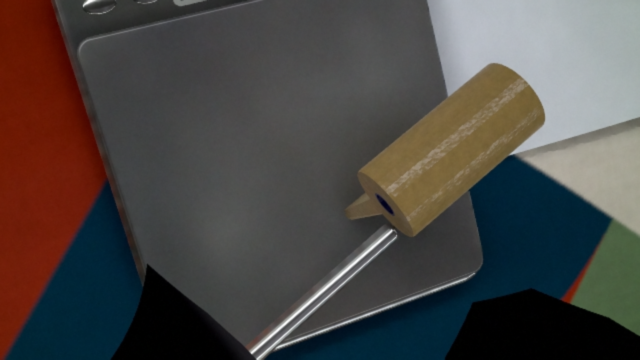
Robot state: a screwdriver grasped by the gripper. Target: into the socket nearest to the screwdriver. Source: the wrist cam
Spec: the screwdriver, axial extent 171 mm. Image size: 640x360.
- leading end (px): (394, 228)
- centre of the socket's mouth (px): (384, 204)
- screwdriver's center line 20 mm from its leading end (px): (324, 290)
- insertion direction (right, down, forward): [0.77, -0.63, 0.15]
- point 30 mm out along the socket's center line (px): (276, 296)
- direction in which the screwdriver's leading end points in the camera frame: [0.75, -0.64, 0.16]
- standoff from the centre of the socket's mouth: 1.5 mm
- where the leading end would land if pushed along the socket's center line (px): (399, 224)
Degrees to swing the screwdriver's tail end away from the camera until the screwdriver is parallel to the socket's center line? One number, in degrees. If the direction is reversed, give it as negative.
0
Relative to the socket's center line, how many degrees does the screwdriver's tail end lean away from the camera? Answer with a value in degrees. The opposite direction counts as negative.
0
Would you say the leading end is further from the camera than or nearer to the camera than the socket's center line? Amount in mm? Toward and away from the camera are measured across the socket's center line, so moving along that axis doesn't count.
1.7 mm further
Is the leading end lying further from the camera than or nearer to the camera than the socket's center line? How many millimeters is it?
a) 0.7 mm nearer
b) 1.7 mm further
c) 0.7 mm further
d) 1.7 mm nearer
b
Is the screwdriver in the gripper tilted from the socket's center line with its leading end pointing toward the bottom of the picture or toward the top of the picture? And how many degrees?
1 deg up
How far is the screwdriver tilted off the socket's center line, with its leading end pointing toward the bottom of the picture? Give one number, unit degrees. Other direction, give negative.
-1
